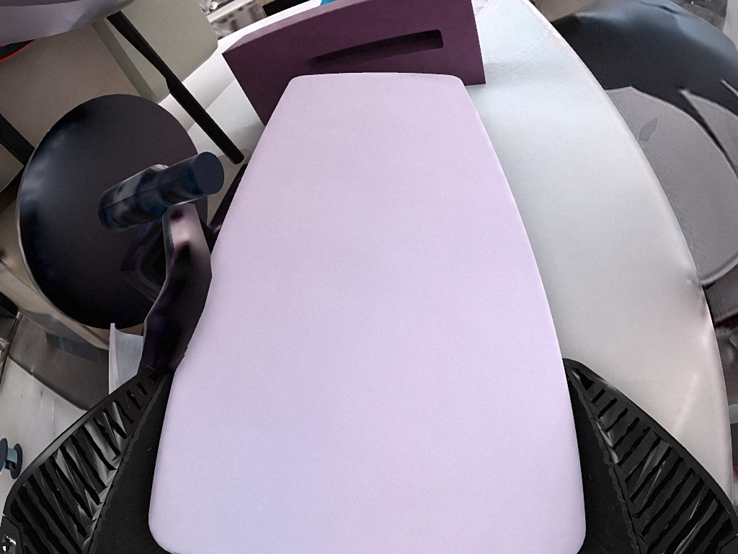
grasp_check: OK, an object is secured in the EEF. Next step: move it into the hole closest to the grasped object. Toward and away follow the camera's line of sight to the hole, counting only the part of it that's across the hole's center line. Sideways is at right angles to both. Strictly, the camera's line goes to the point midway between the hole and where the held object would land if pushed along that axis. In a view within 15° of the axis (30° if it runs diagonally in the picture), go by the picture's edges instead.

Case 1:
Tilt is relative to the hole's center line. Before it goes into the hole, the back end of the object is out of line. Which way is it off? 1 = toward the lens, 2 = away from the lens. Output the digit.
1

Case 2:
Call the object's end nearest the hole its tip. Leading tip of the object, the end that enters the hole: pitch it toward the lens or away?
Toward the lens

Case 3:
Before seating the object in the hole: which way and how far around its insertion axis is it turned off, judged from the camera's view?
clockwise 16°

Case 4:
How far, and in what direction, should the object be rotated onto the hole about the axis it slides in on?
16 degrees counterclockwise
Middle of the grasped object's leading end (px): [375, 80]
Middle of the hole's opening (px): [369, 51]
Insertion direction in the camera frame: [0.17, -0.84, 0.52]
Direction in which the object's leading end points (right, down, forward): [0.02, -0.81, 0.59]
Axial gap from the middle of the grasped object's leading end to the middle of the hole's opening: 35 mm
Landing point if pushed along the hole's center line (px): [386, 53]
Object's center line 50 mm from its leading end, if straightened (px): [352, 142]
